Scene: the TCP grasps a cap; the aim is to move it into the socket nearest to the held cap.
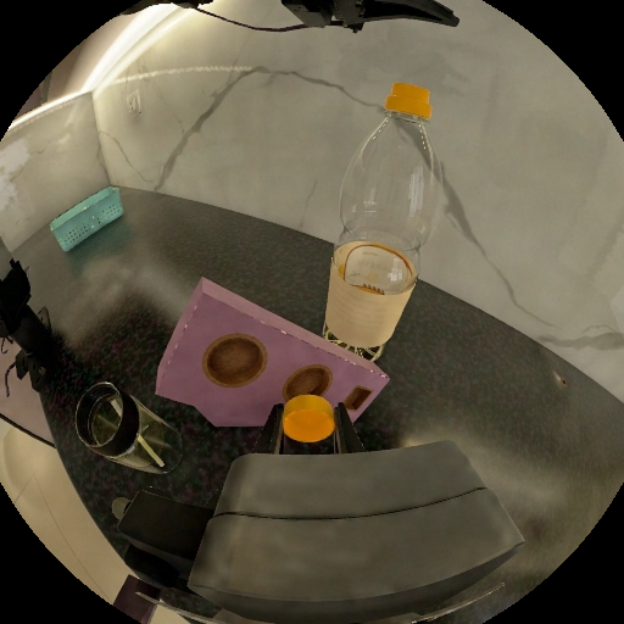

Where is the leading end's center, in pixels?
[308, 411]

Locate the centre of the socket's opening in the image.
[308, 386]

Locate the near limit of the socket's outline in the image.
[300, 372]

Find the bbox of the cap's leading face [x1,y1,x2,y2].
[284, 393, 332, 426]

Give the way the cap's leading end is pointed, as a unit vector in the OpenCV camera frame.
[0.00, -0.39, 0.92]

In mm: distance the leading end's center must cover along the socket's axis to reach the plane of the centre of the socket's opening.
20.1 mm

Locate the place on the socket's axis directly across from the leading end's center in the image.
[321, 407]

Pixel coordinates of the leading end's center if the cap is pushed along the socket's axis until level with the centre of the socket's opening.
[295, 389]

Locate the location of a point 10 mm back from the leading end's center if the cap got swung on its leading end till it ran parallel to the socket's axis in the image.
[315, 423]

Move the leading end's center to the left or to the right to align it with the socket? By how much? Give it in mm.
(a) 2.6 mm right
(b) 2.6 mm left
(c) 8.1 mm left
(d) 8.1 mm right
d

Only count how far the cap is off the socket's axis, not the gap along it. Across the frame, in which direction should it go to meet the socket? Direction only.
right

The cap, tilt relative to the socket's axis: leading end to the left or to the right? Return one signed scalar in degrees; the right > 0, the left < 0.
22

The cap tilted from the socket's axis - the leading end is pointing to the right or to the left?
right

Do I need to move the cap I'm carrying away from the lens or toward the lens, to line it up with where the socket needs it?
I need to move it away from the lens.

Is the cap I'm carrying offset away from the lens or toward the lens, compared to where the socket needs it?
It's offset toward the lens.

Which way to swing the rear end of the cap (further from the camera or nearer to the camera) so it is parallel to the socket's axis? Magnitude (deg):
further, 13 deg

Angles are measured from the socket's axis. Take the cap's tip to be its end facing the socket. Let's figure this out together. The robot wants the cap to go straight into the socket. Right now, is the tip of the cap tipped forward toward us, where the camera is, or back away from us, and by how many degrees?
Back away from us, 13 degrees.
